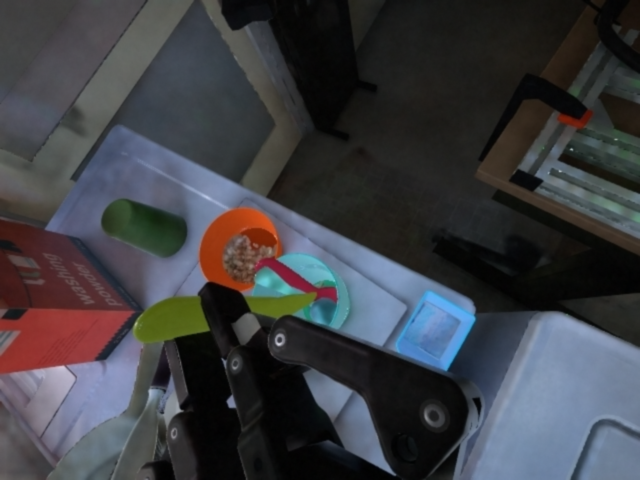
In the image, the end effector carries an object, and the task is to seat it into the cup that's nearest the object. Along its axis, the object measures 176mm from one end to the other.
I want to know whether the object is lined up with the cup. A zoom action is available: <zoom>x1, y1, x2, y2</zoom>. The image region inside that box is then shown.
<zoom>240, 210, 440, 410</zoom>
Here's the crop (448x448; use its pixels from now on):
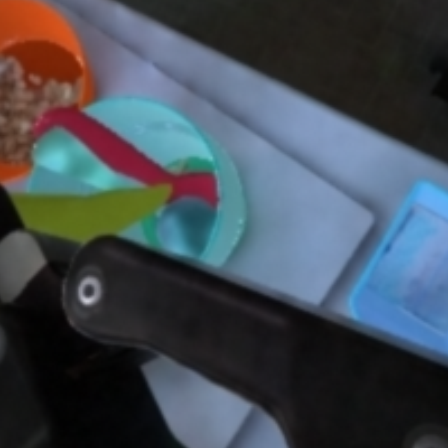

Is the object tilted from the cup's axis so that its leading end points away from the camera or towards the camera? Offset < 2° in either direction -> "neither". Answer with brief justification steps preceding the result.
If it were straight, the object would be seen about 16° from end-on
It's seen about 20° from end-on
Its back end leans 20 - 16 = 4° away from the camera, so its leading end points towards the camera
Final answer: Towards

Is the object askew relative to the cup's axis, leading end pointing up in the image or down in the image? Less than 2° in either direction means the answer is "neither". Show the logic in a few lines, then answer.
Leading end at (165, 200)
50 mm back along its center line: (113, 205)
If it were straight, that would be at (126, 191)
The difference has a component of 16.6 px down in the image
At about 3.08 px/mm, that's 16.6 / 3.08 = 5.4 mm
Its back end leans asin(5.4 / 50) = 6° that way, so its leading end points up in the image
Final answer: Up

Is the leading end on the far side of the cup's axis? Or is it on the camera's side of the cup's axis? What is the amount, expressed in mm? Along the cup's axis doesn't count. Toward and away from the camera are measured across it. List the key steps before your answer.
Leading end at (165, 200), cup at (121, 197)
Gap along the axis ≈ 7.1 mm
Pushed straight in, it lands at (170, 201)
Its miss has a component of 49.0 px towards the camera
Scale that way ≈ 2.31 px/mm
Offset = 49.0 / 2.31 = 21.2 mm
Final answer: Camera's side, 21.2 mm

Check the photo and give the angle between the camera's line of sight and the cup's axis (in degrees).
19°

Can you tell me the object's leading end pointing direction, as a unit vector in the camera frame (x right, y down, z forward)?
[0.33, 0.15, 0.93]
